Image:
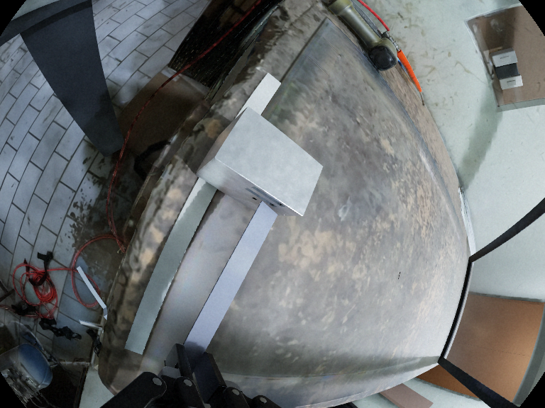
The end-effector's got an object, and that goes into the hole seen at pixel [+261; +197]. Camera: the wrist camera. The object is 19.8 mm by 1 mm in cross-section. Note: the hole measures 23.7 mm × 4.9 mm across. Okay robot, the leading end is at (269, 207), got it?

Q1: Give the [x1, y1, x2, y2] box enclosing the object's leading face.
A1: [261, 200, 277, 214]
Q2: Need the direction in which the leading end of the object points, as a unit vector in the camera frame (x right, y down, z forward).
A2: [0.44, -0.82, 0.35]
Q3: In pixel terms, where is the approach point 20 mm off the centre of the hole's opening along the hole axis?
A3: (249, 221)
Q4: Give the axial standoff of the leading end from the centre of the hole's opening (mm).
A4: 2.7 mm
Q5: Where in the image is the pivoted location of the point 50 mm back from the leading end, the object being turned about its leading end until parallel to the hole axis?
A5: (241, 267)
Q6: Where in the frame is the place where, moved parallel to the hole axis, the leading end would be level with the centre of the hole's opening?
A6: (271, 204)
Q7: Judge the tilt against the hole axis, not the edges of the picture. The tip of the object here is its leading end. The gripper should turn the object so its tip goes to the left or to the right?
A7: So the tip goes to the left.
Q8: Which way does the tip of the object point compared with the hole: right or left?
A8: Right
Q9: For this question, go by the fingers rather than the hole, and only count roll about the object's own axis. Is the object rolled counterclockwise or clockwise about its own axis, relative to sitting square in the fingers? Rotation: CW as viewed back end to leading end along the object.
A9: clockwise
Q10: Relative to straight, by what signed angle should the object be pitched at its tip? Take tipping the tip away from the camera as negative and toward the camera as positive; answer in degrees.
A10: +5°
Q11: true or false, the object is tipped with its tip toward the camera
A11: false
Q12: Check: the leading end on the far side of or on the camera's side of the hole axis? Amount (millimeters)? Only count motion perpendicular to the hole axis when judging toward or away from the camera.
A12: Unclear from this view: somewhere between 2.0 mm to the far side and 14.0 mm to the far side. A closer look or another angle would help.
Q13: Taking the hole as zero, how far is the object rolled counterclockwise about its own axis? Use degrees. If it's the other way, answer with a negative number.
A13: -12
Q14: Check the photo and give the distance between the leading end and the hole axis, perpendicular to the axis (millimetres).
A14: 10.6 mm
